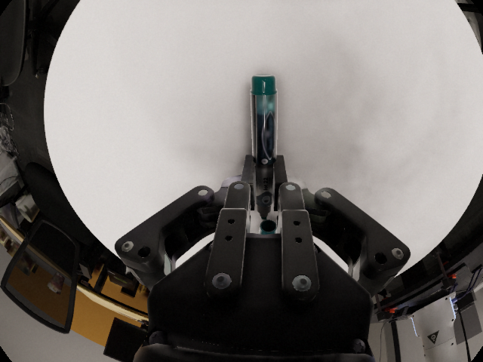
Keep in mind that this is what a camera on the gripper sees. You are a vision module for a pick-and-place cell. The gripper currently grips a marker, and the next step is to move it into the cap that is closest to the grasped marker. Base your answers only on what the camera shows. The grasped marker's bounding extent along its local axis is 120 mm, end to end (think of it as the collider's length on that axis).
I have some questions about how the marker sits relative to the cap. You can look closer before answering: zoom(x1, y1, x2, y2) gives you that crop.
zoom(180, 170, 280, 270)
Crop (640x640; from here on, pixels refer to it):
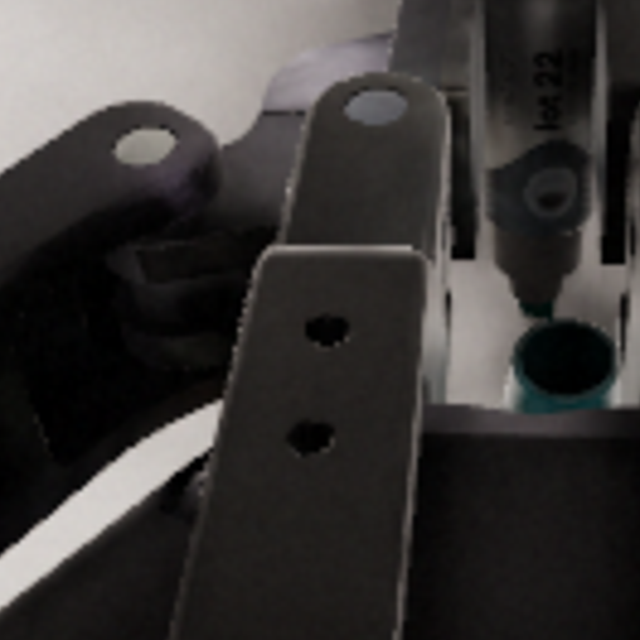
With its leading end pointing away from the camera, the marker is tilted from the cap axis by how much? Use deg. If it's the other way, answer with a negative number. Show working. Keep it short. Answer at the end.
Leading end at (541, 313)
30 mm back along its center line: (545, 156)
If it were straight, that would be at (547, 154)
The difference has a component of 2.7 px toward the camera
At about 5.44 px/mm, that's 2.7 / 5.44 = 0.5 mm
Its back end leans asin(0.5 / 30) = 1° that way, so its leading end points away from the camera
So: 1
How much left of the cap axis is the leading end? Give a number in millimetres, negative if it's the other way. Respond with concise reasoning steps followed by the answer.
Leading end at (541, 313), cap at (566, 358)
Gap along the axis ≈ 12.4 mm
Pushed straight in, it lands at (538, 367)
Its miss has a component of 27.1 px left
Scale that way ≈ 6.84 px/mm
Offset = 27.1 / 6.84 = 4.0 mm
So: 4.0
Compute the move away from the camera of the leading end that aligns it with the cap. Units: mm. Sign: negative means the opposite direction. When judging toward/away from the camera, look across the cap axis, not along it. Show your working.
Leading end at (541, 313), cap at (566, 358)
Gap along the axis ≈ 12.4 mm
Pushed straight in, it lands at (538, 367)
Its miss has a component of 10.8 px toward the camera
Scale that way ≈ 5.28 px/mm
Offset = 10.8 / 5.28 = 2.0 mm
So: 2.0
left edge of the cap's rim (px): (519, 356)
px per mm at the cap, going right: 6.8
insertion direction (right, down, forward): [0.05, 0.78, 0.62]
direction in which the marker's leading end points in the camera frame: [0.06, 0.77, 0.63]
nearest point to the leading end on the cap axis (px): (570, 303)
